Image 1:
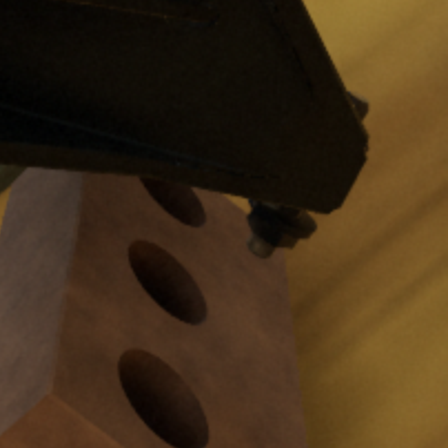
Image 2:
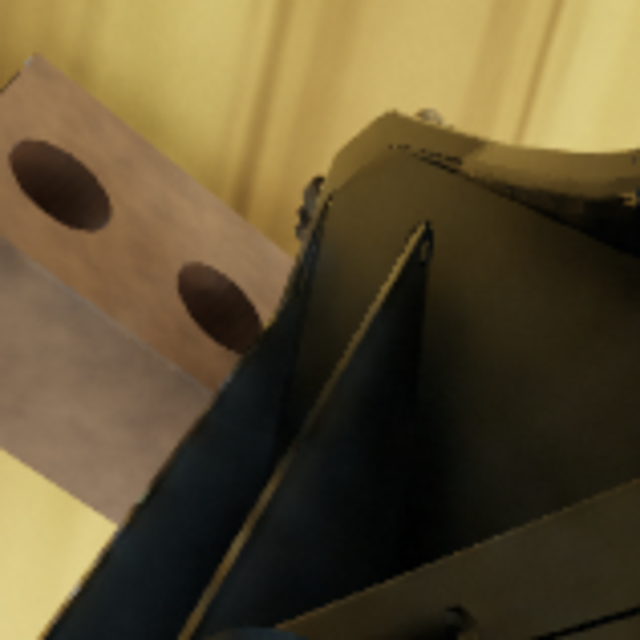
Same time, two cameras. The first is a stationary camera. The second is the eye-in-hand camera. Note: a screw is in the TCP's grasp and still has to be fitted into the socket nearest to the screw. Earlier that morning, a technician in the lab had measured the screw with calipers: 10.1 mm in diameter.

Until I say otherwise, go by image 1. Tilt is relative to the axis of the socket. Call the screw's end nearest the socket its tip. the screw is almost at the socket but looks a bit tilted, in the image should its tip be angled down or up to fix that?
its tip should be angled up.
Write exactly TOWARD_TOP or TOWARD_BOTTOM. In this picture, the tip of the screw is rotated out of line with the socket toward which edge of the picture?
TOWARD_BOTTOM
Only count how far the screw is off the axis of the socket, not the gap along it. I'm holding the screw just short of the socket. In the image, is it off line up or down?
down
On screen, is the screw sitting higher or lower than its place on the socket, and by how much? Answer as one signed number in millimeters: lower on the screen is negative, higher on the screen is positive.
-5.1 mm
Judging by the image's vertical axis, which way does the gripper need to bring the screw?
Up
